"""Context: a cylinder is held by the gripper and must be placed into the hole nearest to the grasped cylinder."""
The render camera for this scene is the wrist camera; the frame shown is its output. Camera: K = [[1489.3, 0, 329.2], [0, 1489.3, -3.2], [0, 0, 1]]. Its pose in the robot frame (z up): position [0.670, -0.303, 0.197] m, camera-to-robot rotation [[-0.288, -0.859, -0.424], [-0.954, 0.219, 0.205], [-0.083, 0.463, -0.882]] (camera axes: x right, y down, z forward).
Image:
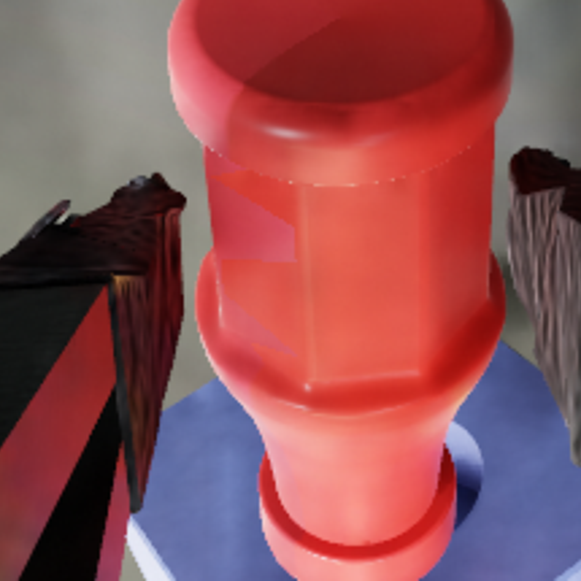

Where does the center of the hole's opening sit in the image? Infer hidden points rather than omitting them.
(382, 486)
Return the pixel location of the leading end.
(358, 516)
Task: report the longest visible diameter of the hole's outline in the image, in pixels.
208 px
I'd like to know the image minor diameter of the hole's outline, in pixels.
147 px
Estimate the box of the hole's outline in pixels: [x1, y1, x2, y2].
[283, 411, 483, 570]
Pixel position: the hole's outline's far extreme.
(356, 421)
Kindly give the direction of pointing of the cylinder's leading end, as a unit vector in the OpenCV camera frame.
[0.03, 0.81, 0.59]
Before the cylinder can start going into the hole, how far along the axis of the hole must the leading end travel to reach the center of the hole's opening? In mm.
14.1 mm
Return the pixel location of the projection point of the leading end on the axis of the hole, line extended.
(352, 409)
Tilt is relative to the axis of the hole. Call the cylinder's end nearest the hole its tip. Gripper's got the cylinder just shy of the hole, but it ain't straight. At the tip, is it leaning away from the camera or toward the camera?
Away
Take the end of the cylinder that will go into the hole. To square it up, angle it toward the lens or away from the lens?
Toward the lens
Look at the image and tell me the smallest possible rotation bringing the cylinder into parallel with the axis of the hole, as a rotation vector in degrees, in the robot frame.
[0, 8, 15]
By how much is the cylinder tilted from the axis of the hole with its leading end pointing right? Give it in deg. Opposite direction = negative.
-12
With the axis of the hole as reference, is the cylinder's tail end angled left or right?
Right
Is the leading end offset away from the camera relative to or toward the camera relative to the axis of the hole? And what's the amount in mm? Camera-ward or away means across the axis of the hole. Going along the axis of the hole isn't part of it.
Toward, 18.3 mm
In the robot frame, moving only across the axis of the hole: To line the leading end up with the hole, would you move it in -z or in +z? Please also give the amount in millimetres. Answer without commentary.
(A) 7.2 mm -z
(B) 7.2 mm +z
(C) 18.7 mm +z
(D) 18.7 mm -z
D
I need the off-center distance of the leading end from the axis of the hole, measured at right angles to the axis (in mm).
18.8 mm
